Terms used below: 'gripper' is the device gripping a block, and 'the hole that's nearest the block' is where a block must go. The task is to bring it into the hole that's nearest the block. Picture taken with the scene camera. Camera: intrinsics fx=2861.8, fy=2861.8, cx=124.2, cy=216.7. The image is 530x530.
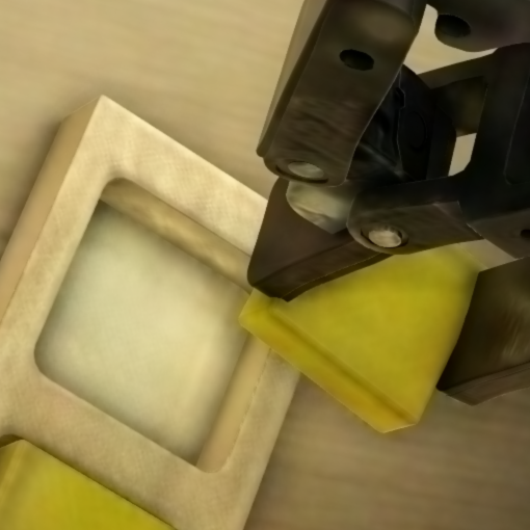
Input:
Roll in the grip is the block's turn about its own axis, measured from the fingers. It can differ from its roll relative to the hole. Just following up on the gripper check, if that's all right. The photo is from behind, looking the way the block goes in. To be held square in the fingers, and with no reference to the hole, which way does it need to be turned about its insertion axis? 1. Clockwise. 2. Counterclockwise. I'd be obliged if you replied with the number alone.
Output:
2
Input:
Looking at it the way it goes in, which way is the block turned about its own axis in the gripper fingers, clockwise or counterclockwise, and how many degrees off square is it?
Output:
9.9° clockwise
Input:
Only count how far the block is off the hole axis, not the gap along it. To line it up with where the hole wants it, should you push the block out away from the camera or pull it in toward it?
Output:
Pull in
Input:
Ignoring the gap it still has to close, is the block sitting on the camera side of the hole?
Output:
No
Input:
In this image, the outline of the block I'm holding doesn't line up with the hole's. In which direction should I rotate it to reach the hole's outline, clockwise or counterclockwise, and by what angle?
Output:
Counterclockwise, 5.6°.
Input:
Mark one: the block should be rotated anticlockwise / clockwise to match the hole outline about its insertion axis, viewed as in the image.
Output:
anticlockwise
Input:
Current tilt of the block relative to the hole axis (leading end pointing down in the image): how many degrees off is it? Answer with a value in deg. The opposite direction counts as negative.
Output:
-1.9
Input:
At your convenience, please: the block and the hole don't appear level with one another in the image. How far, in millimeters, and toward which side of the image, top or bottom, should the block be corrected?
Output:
Toward the top, 8.5 mm
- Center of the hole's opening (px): (165, 323)
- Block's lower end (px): (347, 302)
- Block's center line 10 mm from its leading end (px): (381, 290)
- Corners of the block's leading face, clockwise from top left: (314, 169), (455, 283), (381, 436), (233, 322)
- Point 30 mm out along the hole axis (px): (259, 282)
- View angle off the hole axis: 32.8°
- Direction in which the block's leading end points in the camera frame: [-0.49, 0.22, 0.85]
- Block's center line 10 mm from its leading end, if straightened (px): (381, 288)
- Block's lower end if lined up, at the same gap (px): (231, 294)
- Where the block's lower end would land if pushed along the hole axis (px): (278, 330)
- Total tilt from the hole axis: 2.1°
